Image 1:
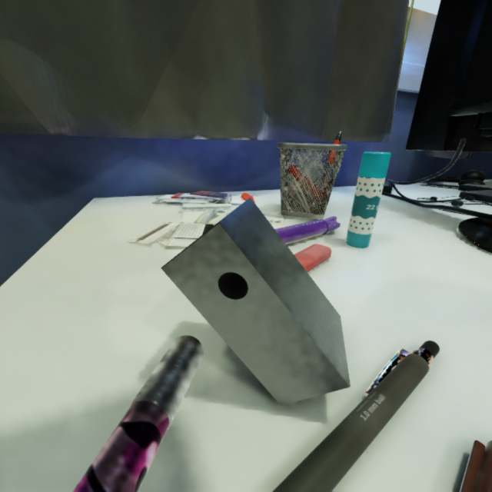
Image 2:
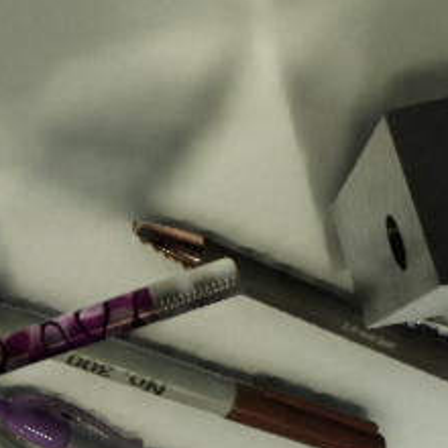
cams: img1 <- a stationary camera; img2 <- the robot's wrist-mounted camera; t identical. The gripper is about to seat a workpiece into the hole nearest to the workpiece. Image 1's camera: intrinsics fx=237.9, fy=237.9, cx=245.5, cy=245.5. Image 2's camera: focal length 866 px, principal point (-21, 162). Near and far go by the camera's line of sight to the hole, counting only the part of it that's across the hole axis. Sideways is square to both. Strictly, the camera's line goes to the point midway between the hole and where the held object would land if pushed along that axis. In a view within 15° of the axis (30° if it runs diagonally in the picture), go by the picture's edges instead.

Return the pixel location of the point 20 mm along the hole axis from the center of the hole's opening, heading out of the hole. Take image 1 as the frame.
(212, 320)
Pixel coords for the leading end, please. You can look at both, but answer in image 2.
(237, 274)
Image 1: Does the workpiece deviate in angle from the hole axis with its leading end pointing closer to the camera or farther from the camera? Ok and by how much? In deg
farther, 7.9°
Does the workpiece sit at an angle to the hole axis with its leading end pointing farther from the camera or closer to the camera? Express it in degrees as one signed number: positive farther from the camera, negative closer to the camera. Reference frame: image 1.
7.9
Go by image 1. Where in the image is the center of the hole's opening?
(232, 286)
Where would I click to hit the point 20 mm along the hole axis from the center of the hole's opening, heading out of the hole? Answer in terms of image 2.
(296, 262)
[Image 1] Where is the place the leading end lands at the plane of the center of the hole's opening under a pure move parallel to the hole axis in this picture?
(230, 282)
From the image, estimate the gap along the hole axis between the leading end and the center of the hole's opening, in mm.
32.5 mm
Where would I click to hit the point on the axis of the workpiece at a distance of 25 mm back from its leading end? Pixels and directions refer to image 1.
(125, 458)
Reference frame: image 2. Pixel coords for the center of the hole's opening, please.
(396, 242)
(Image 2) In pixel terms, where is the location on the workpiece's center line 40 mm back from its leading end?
(59, 335)
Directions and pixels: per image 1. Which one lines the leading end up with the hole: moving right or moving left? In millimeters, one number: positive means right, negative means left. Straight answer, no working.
1.6
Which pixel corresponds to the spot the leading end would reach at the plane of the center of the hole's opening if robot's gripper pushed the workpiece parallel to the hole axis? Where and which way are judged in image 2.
(398, 242)
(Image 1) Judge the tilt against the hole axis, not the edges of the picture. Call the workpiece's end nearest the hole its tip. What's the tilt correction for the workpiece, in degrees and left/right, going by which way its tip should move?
1.9° right
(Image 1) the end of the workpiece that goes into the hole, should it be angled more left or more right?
right
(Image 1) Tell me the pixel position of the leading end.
(189, 347)
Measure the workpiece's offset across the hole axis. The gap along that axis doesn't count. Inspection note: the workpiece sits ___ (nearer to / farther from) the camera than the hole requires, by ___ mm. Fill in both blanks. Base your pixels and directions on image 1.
Nearer to, 1.0 mm
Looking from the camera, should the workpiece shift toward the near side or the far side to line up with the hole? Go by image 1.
Far side
